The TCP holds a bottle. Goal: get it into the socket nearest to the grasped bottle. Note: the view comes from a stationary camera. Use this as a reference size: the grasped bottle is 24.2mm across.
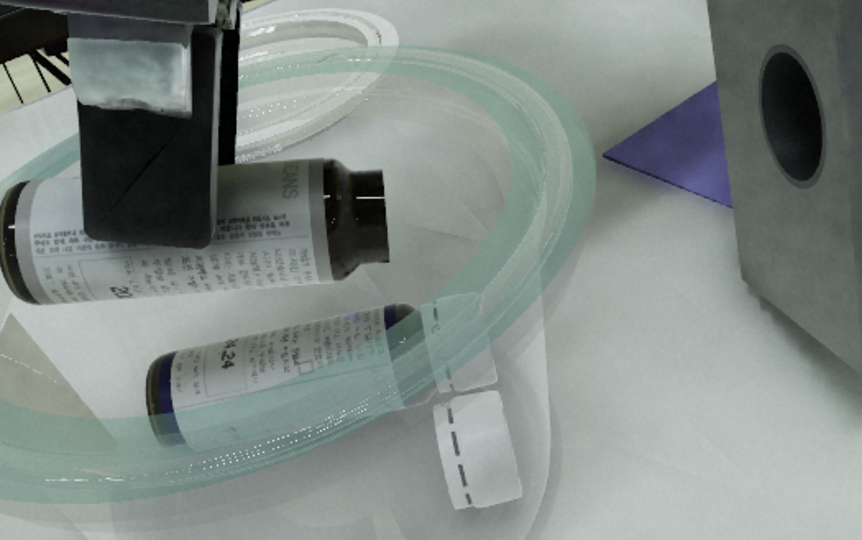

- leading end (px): [386, 215]
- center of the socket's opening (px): [789, 117]
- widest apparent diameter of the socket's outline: 131 px
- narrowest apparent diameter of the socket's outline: 56 px
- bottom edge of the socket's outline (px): [802, 181]
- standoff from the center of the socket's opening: 79.0 mm
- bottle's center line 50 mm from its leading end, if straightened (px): [140, 272]
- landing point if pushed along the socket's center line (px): [795, 120]
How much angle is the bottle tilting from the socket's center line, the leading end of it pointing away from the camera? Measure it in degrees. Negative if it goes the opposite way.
4
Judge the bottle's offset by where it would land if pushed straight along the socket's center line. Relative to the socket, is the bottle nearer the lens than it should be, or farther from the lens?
Nearer
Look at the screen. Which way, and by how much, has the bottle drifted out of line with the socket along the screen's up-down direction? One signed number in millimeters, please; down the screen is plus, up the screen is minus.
+0.8 mm
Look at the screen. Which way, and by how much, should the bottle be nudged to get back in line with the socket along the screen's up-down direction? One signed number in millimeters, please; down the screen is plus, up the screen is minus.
-0.8 mm
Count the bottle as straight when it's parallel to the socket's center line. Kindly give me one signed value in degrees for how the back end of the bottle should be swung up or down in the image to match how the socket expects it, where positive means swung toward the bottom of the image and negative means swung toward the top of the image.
+9°
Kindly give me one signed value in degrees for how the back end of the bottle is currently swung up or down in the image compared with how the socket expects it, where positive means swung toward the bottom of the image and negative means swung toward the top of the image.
-9°
